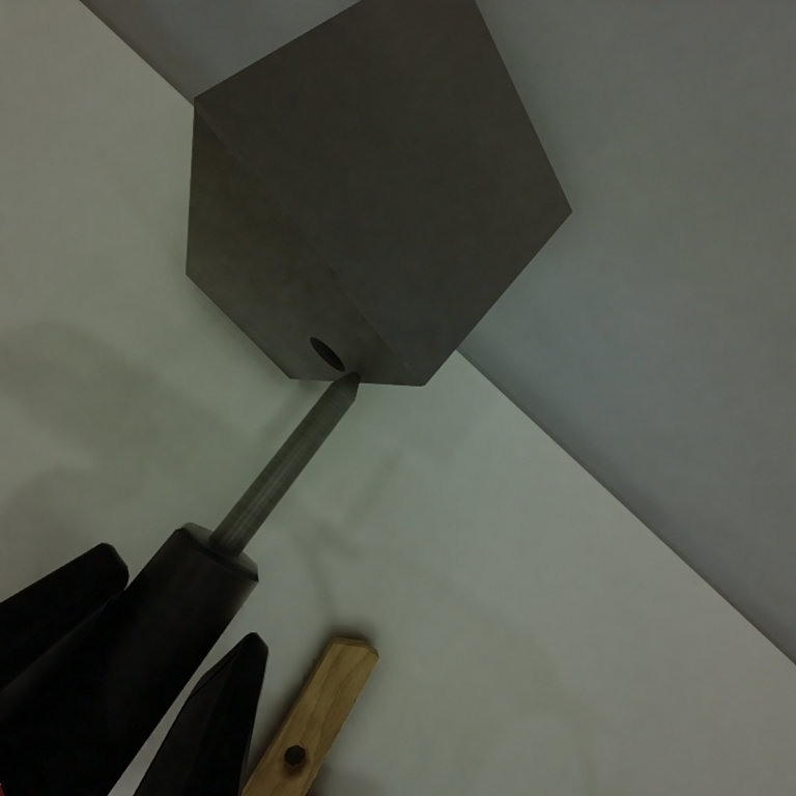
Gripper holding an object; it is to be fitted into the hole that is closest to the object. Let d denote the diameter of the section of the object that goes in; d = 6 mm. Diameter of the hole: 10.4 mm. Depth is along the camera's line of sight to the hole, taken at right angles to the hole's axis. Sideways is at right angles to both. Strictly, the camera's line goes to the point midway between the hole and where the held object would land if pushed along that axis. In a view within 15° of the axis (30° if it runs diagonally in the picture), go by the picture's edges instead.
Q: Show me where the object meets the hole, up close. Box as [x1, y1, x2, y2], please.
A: [220, 300, 470, 550]
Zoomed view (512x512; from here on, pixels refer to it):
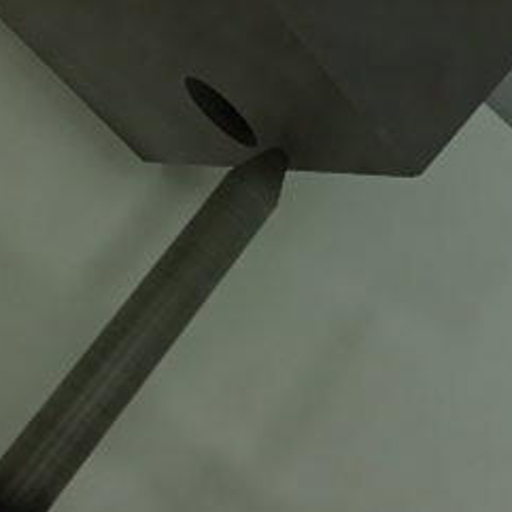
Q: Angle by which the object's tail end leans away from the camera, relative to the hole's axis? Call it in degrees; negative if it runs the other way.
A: -3.2
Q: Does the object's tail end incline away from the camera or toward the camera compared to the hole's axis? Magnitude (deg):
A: Toward, 3.2 degrees
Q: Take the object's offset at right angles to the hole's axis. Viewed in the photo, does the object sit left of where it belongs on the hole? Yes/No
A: No
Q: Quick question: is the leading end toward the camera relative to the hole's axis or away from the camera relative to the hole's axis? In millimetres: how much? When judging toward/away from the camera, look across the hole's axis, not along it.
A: Toward, 6.9 mm
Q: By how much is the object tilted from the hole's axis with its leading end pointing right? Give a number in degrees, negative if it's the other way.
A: -5.2
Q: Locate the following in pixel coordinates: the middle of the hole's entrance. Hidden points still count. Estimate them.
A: (220, 113)
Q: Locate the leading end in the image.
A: (281, 151)
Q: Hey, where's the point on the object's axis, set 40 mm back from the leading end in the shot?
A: (8, 504)
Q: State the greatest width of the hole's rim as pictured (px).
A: 97 px
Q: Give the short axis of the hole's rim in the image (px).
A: 26 px
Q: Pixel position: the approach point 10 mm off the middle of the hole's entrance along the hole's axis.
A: (155, 177)
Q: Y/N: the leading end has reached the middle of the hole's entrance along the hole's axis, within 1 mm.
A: Yes
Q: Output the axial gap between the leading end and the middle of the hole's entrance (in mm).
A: 0.4 mm
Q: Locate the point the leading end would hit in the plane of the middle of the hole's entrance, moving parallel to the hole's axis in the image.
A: (284, 148)
